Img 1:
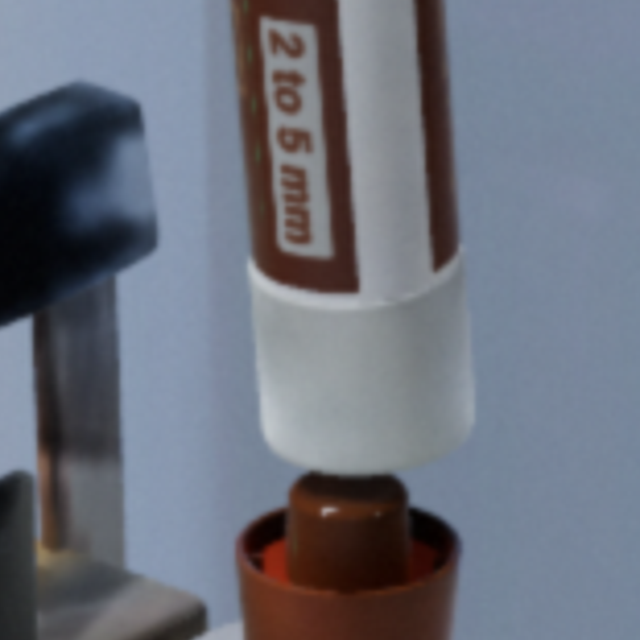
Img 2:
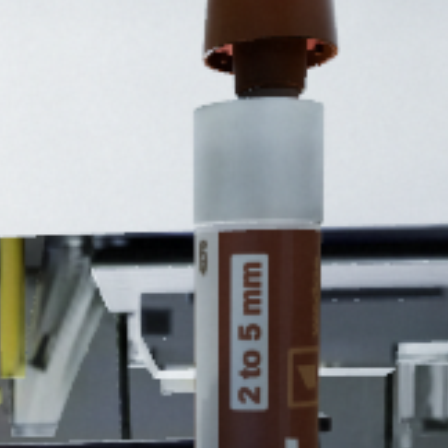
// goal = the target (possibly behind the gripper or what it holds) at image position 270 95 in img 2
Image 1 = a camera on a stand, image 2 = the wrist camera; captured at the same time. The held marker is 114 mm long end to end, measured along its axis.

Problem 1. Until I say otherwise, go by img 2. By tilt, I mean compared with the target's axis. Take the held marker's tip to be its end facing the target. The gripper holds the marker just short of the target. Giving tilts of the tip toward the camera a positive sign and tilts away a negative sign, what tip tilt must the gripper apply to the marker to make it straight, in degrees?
-5.4°

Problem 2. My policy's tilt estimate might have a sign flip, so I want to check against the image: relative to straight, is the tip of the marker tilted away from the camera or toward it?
The tip is tilted toward the camera.

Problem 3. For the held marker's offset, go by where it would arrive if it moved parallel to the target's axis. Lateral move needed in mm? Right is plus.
1.7 mm

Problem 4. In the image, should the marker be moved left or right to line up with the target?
Right

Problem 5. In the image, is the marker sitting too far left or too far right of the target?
Left

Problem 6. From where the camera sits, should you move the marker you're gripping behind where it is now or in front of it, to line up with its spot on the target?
Behind

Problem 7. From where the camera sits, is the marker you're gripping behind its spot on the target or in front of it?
In front
